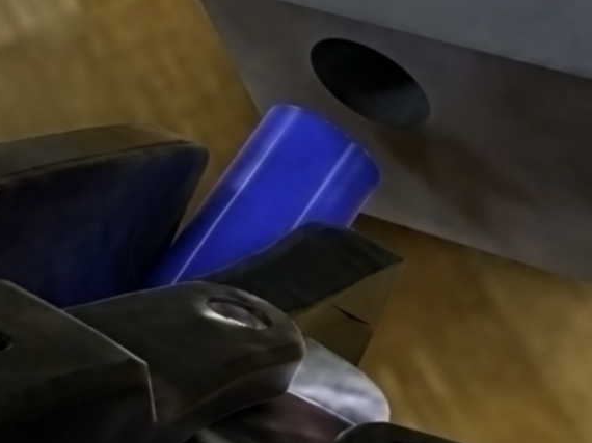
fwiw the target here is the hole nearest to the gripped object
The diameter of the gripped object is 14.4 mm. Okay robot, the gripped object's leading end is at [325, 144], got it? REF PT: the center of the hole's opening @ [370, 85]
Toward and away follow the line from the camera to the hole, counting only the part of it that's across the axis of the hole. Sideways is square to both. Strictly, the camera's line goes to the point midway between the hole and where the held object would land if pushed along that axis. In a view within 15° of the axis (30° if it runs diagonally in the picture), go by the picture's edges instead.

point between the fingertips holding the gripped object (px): [231, 262]
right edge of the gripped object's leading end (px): [379, 180]
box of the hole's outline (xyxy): [310, 38, 430, 129]
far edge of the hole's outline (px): [353, 110]
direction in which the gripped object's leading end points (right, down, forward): [0.49, -0.78, 0.38]
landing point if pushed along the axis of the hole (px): [358, 94]

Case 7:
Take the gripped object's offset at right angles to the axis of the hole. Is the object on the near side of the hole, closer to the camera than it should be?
No

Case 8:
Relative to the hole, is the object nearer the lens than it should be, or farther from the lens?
Farther

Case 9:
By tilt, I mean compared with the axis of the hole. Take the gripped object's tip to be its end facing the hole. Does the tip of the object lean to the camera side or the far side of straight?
It leans to the camera side, by 7°.

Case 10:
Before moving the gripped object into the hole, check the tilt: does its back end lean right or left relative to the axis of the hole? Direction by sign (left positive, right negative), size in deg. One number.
2

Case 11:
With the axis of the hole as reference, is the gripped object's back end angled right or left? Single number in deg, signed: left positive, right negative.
2
